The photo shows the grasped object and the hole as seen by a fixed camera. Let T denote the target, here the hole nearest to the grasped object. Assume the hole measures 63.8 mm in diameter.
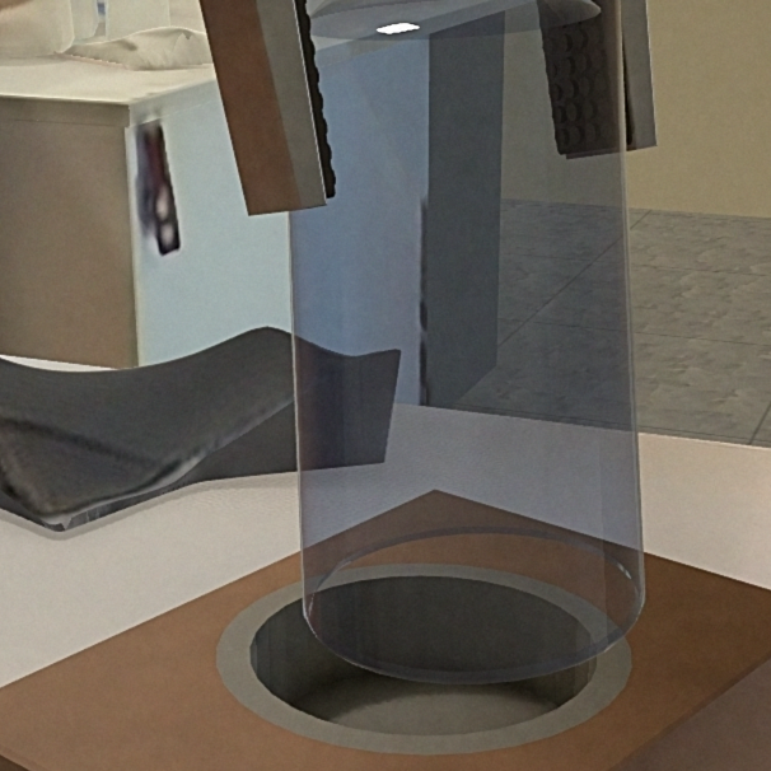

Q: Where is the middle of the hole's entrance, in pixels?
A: x=423, y=648

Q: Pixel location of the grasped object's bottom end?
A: x=473, y=602

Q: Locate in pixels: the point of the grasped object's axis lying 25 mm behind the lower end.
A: x=467, y=477

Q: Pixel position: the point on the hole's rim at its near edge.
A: x=419, y=735

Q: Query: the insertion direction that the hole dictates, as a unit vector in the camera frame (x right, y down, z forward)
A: [0.01, 0.93, 0.37]

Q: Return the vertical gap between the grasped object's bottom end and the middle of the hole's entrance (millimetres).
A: 7.5

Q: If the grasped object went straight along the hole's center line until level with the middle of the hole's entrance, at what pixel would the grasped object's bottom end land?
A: x=472, y=638

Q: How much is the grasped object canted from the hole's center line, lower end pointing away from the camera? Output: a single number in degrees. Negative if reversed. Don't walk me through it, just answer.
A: 1.3

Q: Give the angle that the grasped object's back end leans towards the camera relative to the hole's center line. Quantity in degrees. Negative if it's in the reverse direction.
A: 1.3

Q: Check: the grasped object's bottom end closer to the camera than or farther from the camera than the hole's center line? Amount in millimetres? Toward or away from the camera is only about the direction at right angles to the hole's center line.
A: 4.3 mm farther

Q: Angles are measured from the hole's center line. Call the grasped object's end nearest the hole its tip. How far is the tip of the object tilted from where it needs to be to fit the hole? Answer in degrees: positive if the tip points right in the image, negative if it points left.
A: +3.2°

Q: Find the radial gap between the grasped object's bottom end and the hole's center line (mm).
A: 10.1
